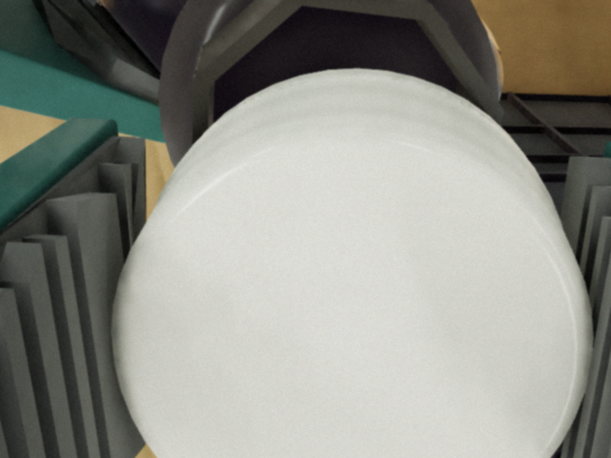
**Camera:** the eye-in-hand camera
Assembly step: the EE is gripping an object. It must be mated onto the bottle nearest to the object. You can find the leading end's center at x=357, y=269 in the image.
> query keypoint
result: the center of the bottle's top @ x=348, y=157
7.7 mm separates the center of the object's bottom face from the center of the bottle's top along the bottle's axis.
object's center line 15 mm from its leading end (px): x=353, y=347
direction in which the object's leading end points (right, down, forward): [0.00, -0.49, 0.87]
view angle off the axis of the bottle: 18°
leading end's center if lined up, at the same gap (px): x=355, y=183
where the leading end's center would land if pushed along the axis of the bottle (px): x=350, y=238
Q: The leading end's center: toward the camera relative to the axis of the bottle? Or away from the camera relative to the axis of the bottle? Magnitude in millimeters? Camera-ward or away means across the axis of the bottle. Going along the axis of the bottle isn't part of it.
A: away, 8 mm
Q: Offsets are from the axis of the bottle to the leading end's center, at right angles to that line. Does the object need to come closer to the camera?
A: Yes.
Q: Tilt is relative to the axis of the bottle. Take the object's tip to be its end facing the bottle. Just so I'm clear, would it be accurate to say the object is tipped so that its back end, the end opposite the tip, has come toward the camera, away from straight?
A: Yes
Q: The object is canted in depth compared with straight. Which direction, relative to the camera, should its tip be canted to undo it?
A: Toward the camera
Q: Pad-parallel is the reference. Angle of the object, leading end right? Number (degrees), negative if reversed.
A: -1
